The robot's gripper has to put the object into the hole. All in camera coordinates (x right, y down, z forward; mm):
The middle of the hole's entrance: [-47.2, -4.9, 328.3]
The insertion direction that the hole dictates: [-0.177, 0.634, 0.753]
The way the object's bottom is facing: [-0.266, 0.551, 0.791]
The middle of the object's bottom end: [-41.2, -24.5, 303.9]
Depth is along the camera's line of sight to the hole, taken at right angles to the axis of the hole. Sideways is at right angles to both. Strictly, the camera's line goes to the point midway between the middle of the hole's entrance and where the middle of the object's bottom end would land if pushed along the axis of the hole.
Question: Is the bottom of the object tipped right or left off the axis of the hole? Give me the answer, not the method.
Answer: Left
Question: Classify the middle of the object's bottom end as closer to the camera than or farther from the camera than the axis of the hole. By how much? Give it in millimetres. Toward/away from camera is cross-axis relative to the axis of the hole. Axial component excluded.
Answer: 1 mm closer
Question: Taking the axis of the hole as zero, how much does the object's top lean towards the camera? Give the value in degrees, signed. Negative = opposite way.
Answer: 5
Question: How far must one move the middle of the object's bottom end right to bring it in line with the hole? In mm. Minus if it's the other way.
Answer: 0
